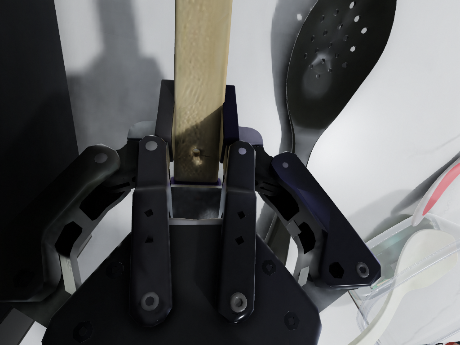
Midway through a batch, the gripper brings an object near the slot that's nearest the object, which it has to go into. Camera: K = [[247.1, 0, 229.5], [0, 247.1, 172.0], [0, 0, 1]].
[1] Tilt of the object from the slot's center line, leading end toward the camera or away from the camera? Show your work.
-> If it were straight, the object would be seen about 69° from end-on
It's seen about 61° from end-on
Its tail end leans 69 - 61 = 8° toward the camera, so its leading end points away from the camera
Answer: away

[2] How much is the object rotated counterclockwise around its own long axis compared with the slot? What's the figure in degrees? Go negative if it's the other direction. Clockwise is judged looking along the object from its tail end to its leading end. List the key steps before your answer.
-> Across its leading end, its midline runs from (174, 178) to (216, 179)
Matched to the slot, that would run from (174, 178) to (216, 179)
So it's rolled about 0°
Answer: 0

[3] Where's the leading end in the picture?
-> (196, 178)

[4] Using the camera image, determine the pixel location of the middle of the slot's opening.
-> (196, 181)

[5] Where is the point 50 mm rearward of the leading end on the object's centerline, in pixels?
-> (200, 91)

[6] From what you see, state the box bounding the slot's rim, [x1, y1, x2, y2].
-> [172, 176, 219, 185]

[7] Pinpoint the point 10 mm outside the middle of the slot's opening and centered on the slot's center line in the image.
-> (196, 164)

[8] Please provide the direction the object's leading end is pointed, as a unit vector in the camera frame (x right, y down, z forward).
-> [-0.11, 0.89, 0.45]

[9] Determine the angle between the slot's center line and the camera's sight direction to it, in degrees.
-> 69°

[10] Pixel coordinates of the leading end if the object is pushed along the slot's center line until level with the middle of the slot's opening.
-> (195, 180)

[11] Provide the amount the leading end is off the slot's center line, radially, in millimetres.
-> 0.5 mm
